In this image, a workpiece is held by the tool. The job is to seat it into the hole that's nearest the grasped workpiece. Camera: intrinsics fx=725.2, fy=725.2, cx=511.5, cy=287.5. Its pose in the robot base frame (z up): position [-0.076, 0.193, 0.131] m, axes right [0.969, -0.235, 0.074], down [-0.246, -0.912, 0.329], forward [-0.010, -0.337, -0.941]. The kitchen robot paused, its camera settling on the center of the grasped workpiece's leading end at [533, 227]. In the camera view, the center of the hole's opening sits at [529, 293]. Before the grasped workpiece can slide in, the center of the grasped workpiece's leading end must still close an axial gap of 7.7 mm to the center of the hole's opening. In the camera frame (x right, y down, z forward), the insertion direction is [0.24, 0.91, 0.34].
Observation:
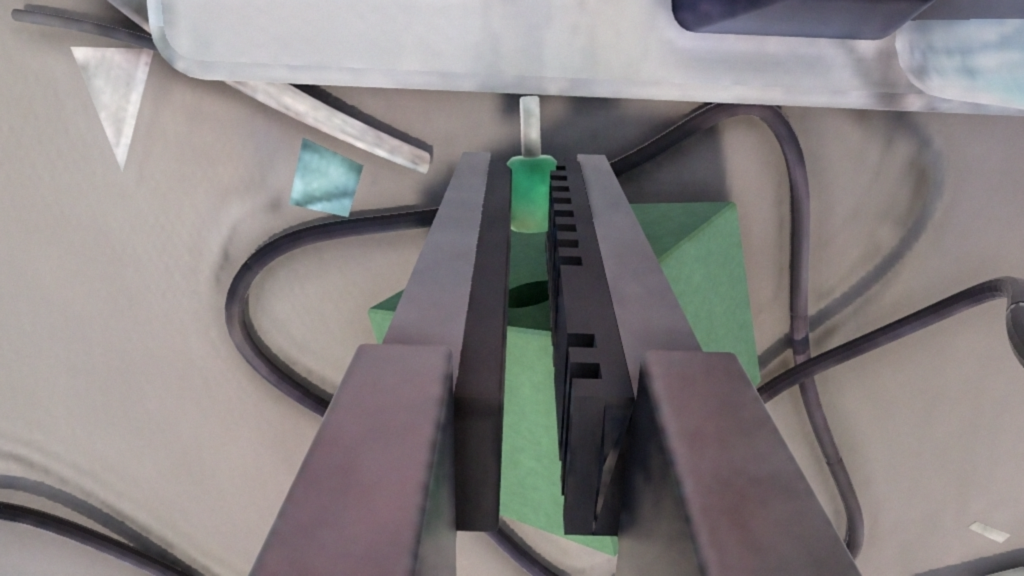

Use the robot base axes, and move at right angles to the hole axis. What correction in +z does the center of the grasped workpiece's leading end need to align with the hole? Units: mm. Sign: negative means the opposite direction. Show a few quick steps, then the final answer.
Move right ≈ -2.5 mm, along [1.00, 0.00, 0.03]
Move away from the camera ≈ -2.9 mm, along [0.03, 0.00, -1.00]
z: -2.5 × 0.03 + -2.9 × -1.0 = 2.8 mm
Answer: 2.8

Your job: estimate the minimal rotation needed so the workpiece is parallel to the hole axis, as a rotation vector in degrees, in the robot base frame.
[3, 0, 12]

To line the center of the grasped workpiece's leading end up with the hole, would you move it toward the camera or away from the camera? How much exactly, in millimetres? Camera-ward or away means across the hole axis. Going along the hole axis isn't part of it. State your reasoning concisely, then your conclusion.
Leading end at [533, 227], hole at [529, 293]
Gap along the axis ≈ 7.7 mm
Pushed straight in, it lands at [546, 281]
Its miss has a component of 7.6 px away from the camera
Scale that way ≈ 2.61 px/mm
Offset = 7.6 / 2.61 = 2.9 mm
Answer: toward, 2.9 mm

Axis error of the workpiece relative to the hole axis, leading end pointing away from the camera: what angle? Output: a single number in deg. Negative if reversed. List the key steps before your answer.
Leading end at [533, 227]
10 mm back along its center line: [531, 150]
If it were straight, that would be at [515, 153]
The difference has a component of 0.7 px away from the camera
At about 1.36 px/mm, that's 0.7 / 1.36 = 0.5 mm
Its tail end leans asin(0.5 / 10) = 3° that way, so its leading end points toward the camera
Answer: -3

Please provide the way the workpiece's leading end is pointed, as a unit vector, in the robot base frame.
[-0.20, -0.98, 0.05]

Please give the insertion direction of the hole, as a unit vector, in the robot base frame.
[0.00, -1.00, 0.00]

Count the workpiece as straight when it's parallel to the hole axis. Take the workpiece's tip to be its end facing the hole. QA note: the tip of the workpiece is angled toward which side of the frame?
Left

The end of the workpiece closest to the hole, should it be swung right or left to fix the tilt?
It should be swung right.

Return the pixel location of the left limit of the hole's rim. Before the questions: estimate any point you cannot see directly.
[497, 301]

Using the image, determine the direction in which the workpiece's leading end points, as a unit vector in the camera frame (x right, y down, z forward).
[0.04, 0.96, 0.29]

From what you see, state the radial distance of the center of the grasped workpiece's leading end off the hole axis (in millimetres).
3.9 mm
